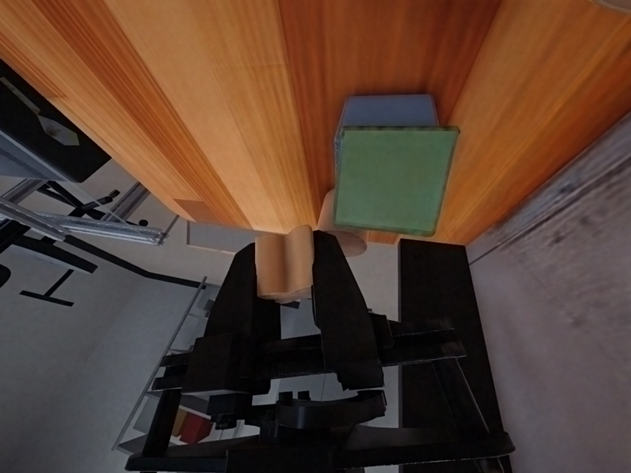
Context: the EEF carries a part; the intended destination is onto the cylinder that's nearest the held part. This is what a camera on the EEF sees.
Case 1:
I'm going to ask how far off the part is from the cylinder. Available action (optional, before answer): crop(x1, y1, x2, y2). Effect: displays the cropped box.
crop(200, 110, 420, 330)
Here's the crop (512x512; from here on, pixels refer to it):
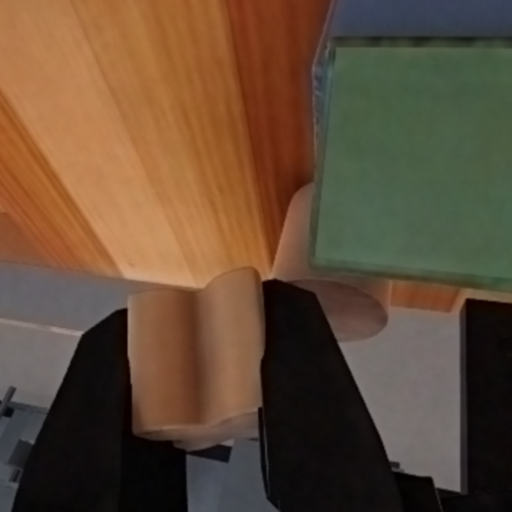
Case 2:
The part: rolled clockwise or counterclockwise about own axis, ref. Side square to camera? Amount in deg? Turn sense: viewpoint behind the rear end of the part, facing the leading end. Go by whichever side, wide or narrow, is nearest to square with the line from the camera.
counterclockwise, 18°
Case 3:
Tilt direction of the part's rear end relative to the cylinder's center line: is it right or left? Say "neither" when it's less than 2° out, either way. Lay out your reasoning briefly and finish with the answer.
Leading end at [211, 305]
20 mm back along its center line: [219, 404]
If it were straight, that would be at [180, 400]
The difference has a component of 37.7 px right
At about 5.56 px/mm, that's 37.7 / 5.56 = 6.8 mm
Its rear end leans asin(6.8 / 20) = 20° that way, so its leading end points left
Answer: right
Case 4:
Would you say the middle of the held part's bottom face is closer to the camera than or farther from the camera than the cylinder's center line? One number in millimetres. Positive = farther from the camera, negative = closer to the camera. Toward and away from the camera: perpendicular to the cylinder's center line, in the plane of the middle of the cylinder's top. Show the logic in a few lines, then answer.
Leading end at [211, 305], cylinder at [324, 314]
Gap along the axis ≈ 10.7 mm
Pushed straight on, it lands at [225, 263]
Its miss has a component of 26.2 px closer to the camera
Scale that way ≈ 2.35 px/mm
Offset = 26.2 / 2.35 = 11.1 mm
Answer: -11.1
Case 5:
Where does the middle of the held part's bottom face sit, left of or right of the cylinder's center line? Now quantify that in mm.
left, 24.1 mm
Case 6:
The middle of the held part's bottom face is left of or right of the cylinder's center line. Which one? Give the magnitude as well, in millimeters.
left, 24.1 mm
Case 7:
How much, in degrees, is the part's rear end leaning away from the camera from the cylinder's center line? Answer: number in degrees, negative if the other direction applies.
2
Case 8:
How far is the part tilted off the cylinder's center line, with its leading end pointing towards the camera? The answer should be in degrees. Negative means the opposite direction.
2
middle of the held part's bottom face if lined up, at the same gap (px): [317, 355]
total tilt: 20°
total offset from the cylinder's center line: 26.6 mm
